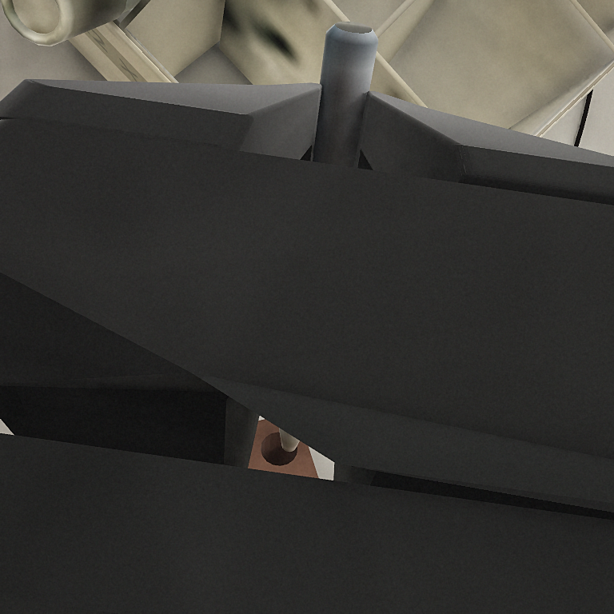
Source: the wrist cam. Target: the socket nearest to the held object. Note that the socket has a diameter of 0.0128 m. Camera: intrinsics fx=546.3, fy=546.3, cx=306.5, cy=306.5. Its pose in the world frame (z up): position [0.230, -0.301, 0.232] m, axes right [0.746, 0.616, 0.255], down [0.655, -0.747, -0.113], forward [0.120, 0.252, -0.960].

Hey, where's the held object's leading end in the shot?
x=289, y=445
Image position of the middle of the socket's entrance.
x=279, y=448
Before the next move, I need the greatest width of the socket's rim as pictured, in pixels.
37 px
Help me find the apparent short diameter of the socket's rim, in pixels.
33 px
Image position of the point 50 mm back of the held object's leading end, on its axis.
x=304, y=346
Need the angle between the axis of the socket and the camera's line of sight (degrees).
28 degrees
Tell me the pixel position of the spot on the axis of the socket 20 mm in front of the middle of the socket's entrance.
x=282, y=418
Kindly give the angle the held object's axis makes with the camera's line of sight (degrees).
34 degrees
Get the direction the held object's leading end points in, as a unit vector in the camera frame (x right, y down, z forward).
[-0.11, 0.73, 0.67]
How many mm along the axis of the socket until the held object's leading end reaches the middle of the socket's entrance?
3 mm
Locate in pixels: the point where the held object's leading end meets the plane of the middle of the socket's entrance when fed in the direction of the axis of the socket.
x=288, y=449
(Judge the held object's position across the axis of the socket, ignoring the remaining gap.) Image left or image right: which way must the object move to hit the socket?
Image left
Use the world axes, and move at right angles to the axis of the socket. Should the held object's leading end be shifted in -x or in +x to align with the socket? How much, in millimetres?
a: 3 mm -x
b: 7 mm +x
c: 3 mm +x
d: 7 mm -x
a
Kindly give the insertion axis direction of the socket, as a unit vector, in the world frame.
[0.46, -0.38, -0.81]
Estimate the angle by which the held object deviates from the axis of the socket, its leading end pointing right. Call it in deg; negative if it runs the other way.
0
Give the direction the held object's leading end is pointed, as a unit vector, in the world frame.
[0.48, -0.45, -0.75]
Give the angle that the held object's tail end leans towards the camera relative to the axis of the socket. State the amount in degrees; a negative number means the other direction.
-5
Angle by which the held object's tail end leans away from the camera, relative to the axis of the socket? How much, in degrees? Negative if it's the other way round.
5
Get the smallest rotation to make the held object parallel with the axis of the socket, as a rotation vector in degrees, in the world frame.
[4, 3, 1]
